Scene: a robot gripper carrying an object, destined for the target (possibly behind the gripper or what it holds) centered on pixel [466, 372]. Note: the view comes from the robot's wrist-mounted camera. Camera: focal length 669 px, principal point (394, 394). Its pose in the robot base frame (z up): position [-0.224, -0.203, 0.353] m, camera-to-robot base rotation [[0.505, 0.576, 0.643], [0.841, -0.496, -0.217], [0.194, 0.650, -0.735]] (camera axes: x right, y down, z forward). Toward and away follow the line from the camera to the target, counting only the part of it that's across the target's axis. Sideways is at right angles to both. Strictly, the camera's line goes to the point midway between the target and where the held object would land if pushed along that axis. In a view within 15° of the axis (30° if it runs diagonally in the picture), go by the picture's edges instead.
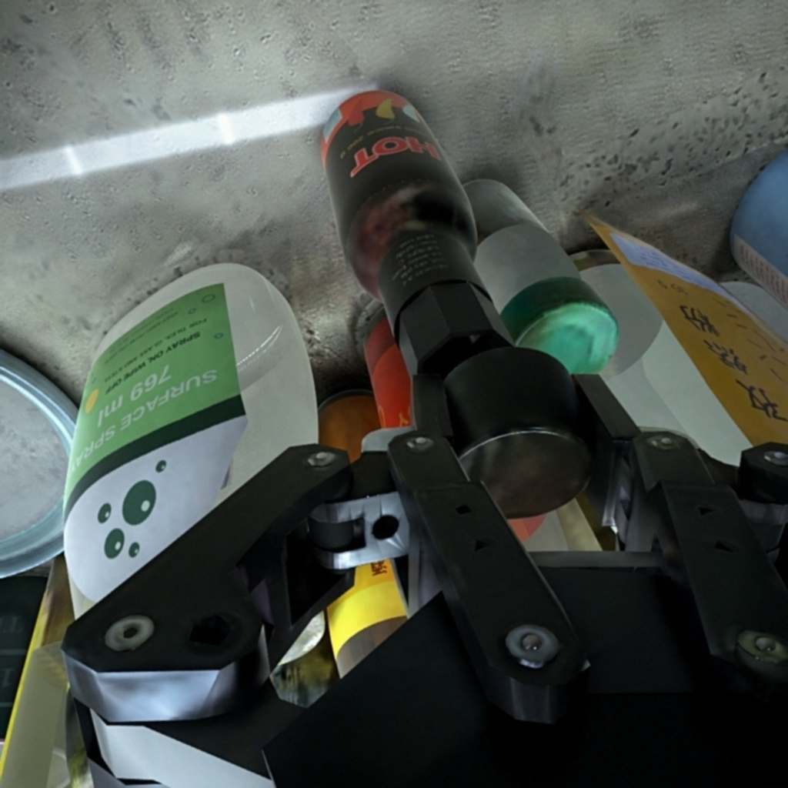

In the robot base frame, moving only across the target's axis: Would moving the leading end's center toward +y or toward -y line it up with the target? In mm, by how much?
5.5 mm -y
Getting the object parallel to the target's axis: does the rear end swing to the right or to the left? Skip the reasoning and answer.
Right
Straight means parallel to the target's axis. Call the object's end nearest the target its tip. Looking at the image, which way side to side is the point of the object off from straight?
Right
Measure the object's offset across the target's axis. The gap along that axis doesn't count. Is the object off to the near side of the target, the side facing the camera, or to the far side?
far
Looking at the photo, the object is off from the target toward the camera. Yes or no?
No
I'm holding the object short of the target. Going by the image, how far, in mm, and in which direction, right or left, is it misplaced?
6.0 mm, right
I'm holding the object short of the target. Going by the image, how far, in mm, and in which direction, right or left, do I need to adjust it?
6.0 mm, left
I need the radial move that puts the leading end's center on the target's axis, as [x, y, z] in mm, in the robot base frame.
[-3.8, -5.5, 0.0]
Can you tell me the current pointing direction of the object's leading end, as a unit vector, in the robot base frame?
[0.04, 0.17, -0.98]
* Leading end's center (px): (504, 398)
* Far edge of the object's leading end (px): (522, 439)
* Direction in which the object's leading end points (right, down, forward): [-0.03, -0.70, 0.72]
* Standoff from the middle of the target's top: 11.0 mm
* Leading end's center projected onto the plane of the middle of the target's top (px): (491, 370)
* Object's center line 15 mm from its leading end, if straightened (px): (524, 440)
